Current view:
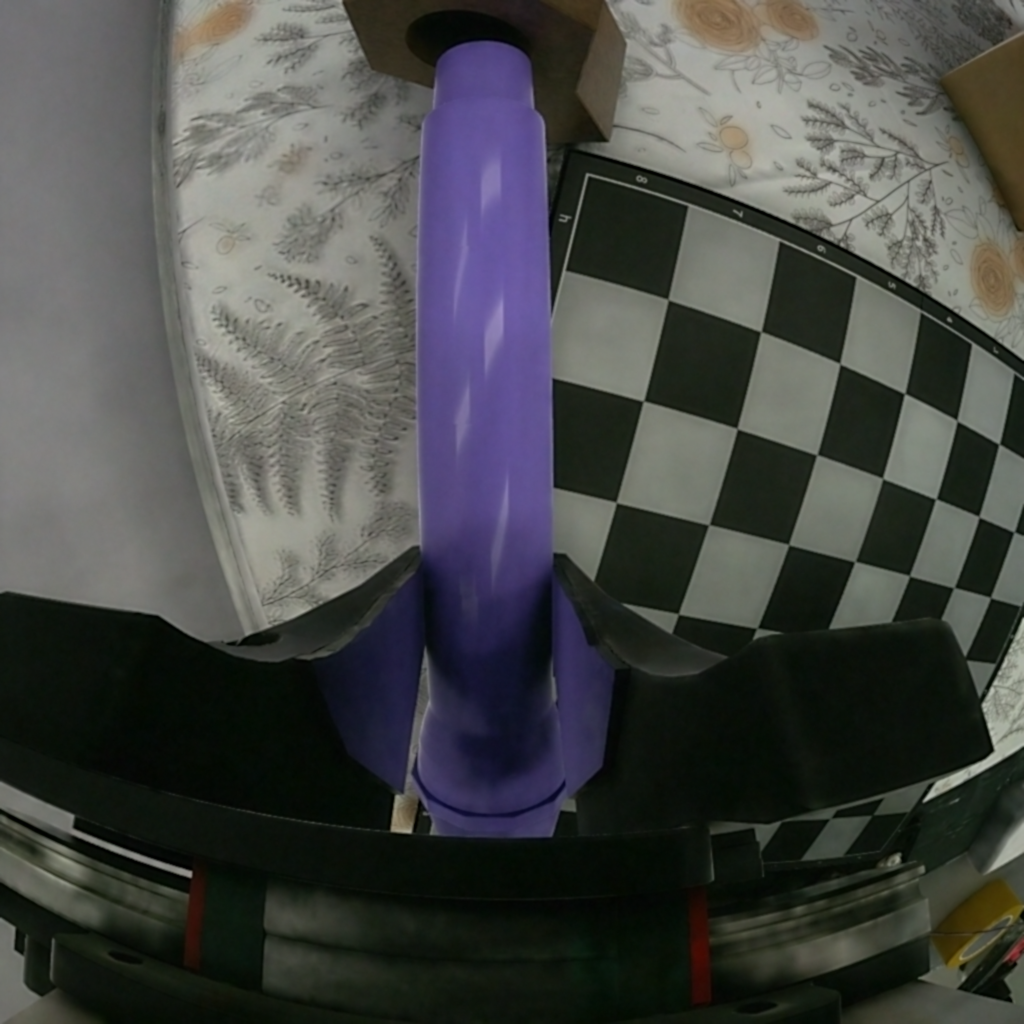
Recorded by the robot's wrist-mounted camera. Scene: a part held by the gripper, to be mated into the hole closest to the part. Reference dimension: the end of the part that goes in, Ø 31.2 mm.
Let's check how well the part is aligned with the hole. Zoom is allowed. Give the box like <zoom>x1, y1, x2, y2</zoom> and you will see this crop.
<zoom>180, 0, 770, 590</zoom>
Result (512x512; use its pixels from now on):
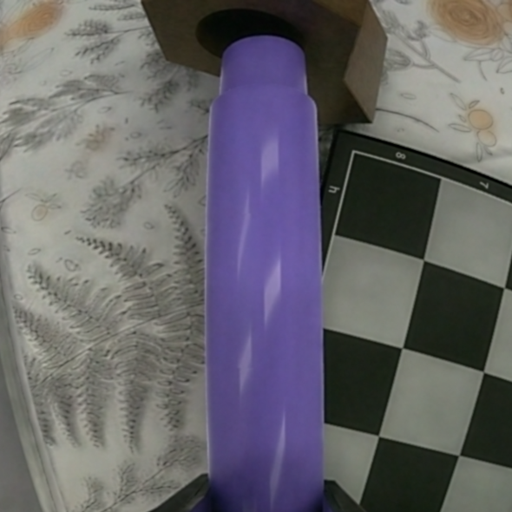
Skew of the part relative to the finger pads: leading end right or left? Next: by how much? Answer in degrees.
1° left
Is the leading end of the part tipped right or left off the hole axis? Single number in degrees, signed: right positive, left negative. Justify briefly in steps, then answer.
Leading end at (263, 55)
50 mm back along its center line: (262, 198)
If it were straight, that would be at (229, 197)
The difference has a component of 32.4 px right
At about 3.54 px/mm, that's 32.4 / 3.54 = 9.2 mm
Its back end leans asin(9.2 / 50) = 11° that way, so its leading end points left
=> -11
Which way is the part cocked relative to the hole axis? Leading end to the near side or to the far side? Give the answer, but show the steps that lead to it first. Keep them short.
If it were straight, the part would be seen about 58° from end-on
It's seen about 55° from end-on
Its back end leans 58 - 55 = 3° to the near side, so its leading end points to the far side
=> Far side
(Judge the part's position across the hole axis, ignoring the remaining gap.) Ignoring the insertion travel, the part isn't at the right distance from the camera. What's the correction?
Move it farther from the camera.
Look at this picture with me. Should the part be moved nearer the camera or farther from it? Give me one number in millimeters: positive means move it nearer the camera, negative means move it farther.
-1.9 mm
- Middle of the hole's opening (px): (250, 40)
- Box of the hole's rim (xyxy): [195, 8, 306, 67]
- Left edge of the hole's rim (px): (194, 31)
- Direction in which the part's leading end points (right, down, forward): [-0.01, -0.97, -0.23]
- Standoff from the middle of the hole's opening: 6.3 mm
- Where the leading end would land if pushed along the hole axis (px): (267, 40)
